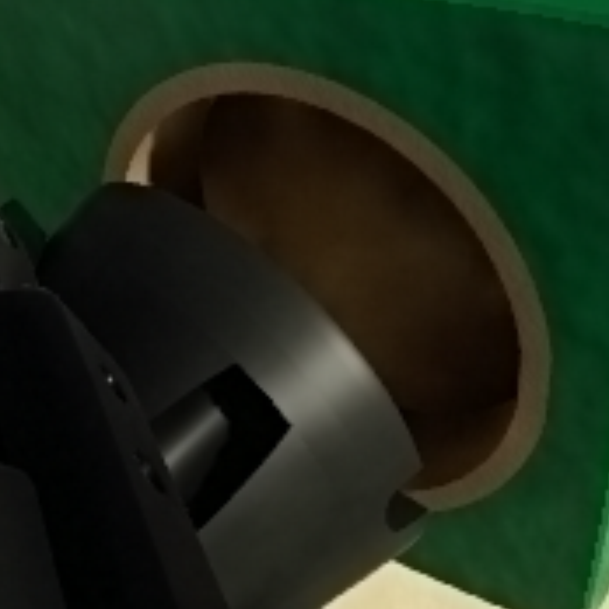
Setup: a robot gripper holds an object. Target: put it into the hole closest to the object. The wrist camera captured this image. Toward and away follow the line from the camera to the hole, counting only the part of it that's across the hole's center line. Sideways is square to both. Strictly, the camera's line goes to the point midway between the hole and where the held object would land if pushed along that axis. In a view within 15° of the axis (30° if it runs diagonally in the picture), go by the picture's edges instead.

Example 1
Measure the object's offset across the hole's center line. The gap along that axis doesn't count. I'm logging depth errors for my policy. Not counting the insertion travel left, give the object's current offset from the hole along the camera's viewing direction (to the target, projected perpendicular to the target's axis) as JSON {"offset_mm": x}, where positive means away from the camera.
{"offset_mm": 4.8}
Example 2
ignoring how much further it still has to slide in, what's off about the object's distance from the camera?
it's too far
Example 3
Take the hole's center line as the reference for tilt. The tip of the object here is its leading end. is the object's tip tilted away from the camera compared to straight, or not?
no
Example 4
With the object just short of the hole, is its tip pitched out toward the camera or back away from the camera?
Out toward the camera
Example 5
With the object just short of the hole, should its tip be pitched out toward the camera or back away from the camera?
Back away from the camera
